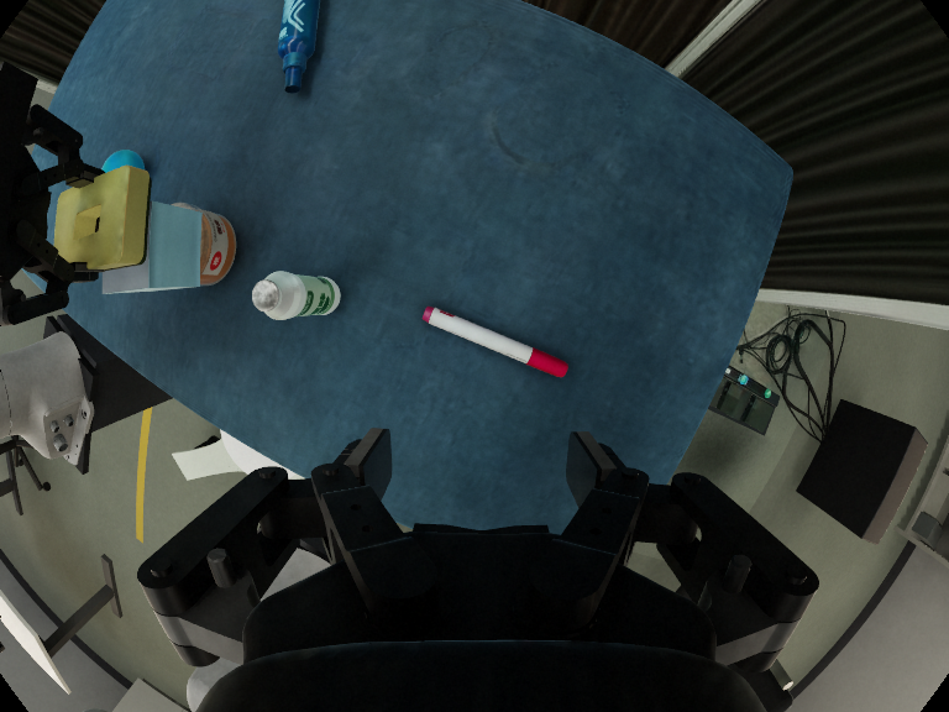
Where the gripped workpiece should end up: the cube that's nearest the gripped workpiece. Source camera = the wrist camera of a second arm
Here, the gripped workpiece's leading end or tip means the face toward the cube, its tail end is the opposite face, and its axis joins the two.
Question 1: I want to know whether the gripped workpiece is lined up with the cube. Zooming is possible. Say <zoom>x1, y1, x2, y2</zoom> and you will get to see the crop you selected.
<zoom>0, 120, 260, 380</zoom>
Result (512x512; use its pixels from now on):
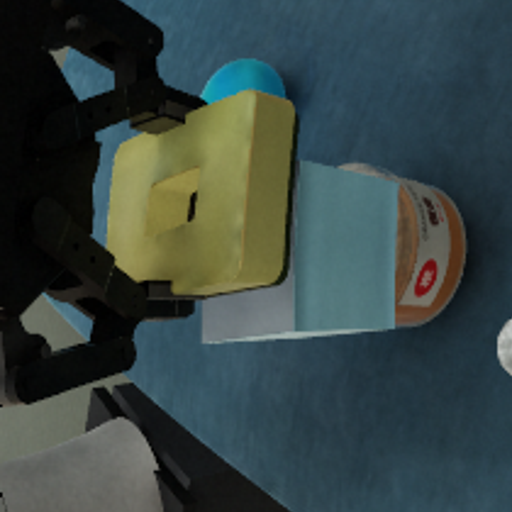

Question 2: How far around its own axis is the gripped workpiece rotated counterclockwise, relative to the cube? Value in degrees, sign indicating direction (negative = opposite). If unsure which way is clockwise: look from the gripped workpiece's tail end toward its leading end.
-1

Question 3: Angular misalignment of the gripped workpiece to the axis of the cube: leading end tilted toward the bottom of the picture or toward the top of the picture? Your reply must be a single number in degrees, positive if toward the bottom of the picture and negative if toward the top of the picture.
0

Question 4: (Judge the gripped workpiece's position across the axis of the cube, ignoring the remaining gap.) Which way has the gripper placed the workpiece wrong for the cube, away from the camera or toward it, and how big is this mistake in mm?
Away from the camera, 4.9 mm.

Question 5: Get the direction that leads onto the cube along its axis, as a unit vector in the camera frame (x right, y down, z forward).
[0.01, -0.16, 0.99]

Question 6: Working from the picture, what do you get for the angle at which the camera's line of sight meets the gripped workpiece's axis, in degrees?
54

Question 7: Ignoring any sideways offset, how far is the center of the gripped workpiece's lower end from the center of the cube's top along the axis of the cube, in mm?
17.0 mm

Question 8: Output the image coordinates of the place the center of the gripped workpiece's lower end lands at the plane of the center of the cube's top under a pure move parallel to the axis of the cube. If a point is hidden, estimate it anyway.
[243, 217]
